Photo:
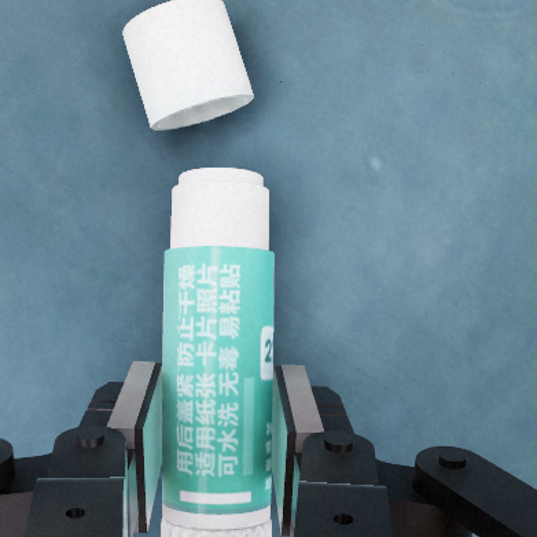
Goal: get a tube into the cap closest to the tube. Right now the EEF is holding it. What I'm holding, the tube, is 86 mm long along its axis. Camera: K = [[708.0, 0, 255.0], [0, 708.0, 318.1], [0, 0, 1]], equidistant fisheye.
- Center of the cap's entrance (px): (202, 113)
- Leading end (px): (221, 177)
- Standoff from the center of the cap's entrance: 16 mm
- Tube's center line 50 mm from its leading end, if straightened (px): (286, 389)
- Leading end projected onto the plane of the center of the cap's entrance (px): (199, 108)
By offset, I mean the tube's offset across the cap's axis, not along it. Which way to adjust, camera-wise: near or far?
Far.
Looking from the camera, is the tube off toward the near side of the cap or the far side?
Near side
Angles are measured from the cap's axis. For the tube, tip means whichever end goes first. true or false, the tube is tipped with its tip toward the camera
false
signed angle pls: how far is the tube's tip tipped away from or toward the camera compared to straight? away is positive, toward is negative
+9°
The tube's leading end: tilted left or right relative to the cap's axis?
Right
